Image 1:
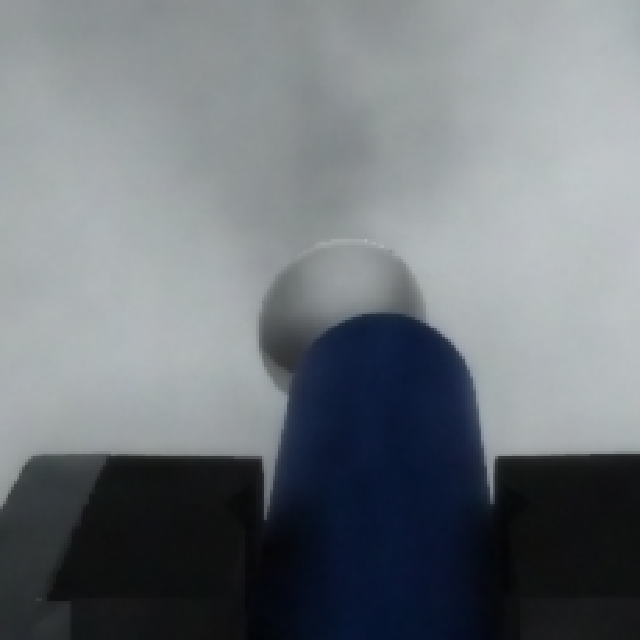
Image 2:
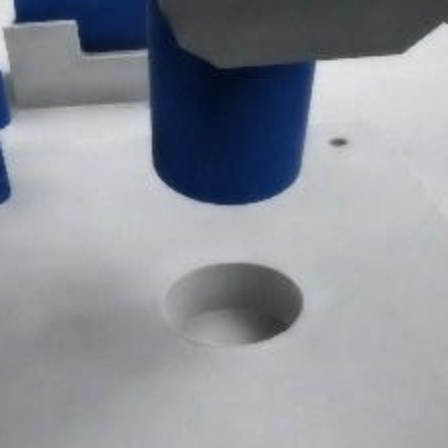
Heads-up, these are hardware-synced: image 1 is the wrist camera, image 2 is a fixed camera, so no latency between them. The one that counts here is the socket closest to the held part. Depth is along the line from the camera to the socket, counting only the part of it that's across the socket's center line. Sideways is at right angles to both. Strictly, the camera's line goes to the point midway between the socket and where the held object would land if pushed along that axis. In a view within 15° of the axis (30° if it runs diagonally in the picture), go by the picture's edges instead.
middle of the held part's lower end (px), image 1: [382, 403]
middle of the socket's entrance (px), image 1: [343, 325]
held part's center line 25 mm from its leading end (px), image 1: [379, 586]
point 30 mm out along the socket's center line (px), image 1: [415, 471]
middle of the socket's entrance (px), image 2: [231, 299]
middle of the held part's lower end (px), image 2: [226, 161]
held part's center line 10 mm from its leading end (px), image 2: [230, 76]
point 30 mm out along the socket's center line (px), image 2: [222, 48]
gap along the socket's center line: 18 mm
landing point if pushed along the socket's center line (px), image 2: [231, 299]
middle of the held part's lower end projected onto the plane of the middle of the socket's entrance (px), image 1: [343, 325]
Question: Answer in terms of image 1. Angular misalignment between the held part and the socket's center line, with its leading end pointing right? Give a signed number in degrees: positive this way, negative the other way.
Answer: 12.2
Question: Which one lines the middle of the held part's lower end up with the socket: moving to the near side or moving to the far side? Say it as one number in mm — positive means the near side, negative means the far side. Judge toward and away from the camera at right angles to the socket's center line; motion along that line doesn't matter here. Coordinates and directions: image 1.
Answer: 0
